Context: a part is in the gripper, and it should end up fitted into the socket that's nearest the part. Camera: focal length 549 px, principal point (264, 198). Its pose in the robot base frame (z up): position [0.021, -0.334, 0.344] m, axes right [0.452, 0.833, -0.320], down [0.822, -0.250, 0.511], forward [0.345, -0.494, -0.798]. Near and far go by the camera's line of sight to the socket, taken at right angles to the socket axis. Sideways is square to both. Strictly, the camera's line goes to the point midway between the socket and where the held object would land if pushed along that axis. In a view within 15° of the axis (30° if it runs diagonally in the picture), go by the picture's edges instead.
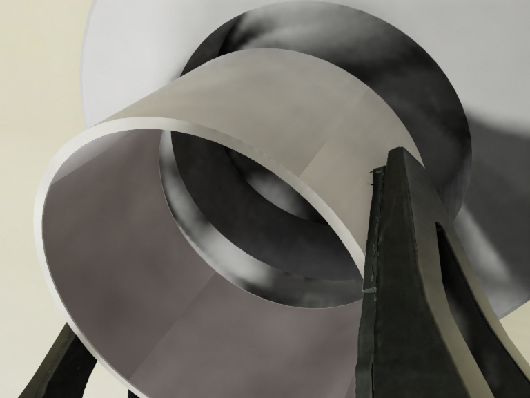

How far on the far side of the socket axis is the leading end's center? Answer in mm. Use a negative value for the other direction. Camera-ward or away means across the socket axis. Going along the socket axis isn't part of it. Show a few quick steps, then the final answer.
Leading end at (278, 196), socket at (308, 159)
Gap along the axis ≈ 3.7 mm
Pushed straight in, it lands at (282, 189)
Its miss has a component of 39.0 px to the far side
Scale that way ≈ 3.08 px/mm
Offset = 39.0 / 3.08 = 12.7 mm
Answer: 12.7

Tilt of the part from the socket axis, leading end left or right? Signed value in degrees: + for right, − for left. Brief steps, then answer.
Leading end at (278, 196)
30 mm back along its center line: (230, 256)
If it were straight, that would be at (239, 262)
The difference has a component of 10.9 px left
At about 4.34 px/mm, that's 10.9 / 4.34 = 2.5 mm
Its tail end leans asin(2.5 / 30) = 5° that way, so its leading end points right
Answer: 5

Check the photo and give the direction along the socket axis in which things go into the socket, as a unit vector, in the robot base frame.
[0.00, 0.00, -1.00]

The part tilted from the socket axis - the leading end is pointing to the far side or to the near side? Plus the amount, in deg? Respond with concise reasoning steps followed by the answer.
Leading end at (278, 196)
30 mm back along its center line: (230, 256)
If it were straight, that would be at (239, 262)
The difference has a component of 0.6 px to the near side
At about 3.15 px/mm, that's 0.6 / 3.15 = 0.2 mm
Its tail end leans asin(0.2 / 30) = 0° that way
Answer: 0°

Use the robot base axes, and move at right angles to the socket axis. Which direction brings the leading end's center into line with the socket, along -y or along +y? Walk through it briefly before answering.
Move right ≈ 2.0 mm, along [0.79, 0.61, 0.00]
Move to the far side ≈ -12.7 mm, along [0.61, -0.79, 0.00]
y: 2.0 × 0.61 + -12.7 × -0.79 = 11.3 mm
Answer: +y

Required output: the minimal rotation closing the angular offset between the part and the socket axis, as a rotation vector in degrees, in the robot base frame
[-3, 4, 0]

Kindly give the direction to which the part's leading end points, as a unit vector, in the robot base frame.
[0.07, 0.05, -1.00]

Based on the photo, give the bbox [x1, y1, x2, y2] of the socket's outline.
[170, 1, 471, 279]

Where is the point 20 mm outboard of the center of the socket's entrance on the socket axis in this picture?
(287, 197)

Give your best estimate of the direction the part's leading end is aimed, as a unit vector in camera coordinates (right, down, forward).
[0.39, -0.46, 0.80]

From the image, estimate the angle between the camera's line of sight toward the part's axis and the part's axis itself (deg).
36

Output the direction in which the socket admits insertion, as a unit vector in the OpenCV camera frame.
[0.32, -0.51, 0.80]

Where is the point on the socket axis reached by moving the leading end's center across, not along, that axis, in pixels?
(305, 165)
